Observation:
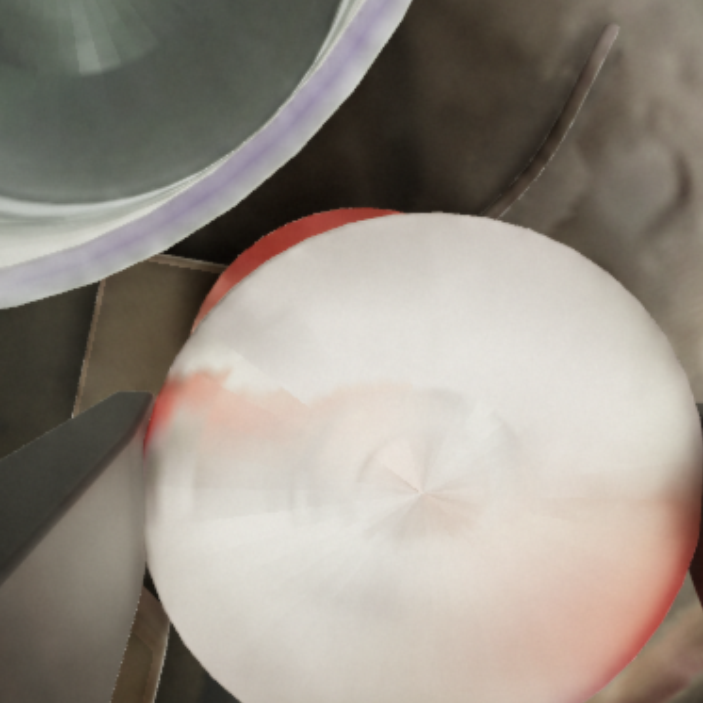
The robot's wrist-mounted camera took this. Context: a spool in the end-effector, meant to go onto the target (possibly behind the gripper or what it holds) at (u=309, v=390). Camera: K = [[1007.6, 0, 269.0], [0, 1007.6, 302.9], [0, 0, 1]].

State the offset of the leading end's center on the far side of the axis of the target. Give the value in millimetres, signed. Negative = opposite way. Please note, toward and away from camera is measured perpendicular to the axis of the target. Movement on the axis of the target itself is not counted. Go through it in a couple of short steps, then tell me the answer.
Leading end at (355, 377), target at (309, 390)
Gap along the axis ≈ 5.4 mm
Pushed straight on, it lands at (352, 369)
Its miss has a component of 5.6 px nearer to the camera
Scale that way ≈ 5.74 px/mm
Offset = 5.6 / 5.74 = 1.0 mm
So: -1.0
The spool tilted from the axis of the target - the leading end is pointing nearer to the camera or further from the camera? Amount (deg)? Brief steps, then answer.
If it were straight, the spool would be seen about 16° from end-on
It's seen about 11° from end-on
Its tail end leans 16 - 11 = 5° nearer to the camera, so its leading end points further from the camera
So: 5 degrees further
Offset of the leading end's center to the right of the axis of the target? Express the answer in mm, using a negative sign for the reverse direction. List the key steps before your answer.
Leading end at (355, 377), target at (309, 390)
Gap along the axis ≈ 5.4 mm
Pushed straight on, it lands at (352, 369)
Its miss has a component of 46.8 px to the right
Scale that way ≈ 5.94 px/mm
Offset = 46.8 / 5.94 = 7.9 mm
So: 7.9
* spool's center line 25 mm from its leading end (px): (371, 410)
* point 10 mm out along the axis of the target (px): (314, 406)
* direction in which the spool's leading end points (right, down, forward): [0.00, -0.10, 0.99]
